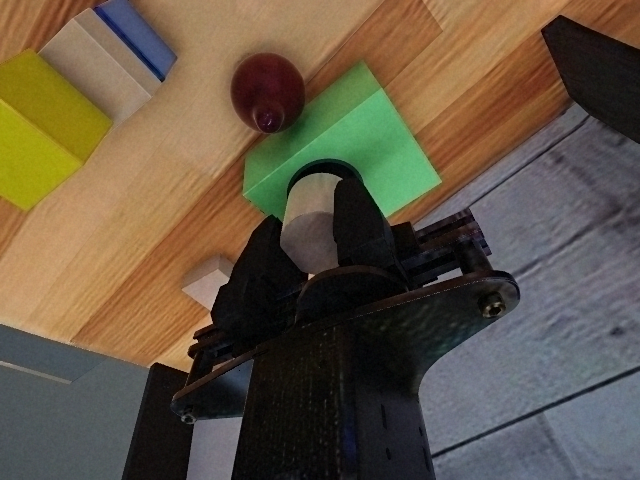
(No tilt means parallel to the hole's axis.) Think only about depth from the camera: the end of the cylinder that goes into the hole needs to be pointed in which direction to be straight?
Toward the camera
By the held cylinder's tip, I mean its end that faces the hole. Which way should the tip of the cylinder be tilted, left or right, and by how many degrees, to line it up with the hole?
Left, 7.2 degrees
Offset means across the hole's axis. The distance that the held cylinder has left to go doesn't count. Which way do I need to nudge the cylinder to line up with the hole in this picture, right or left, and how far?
Right, 2.4 mm
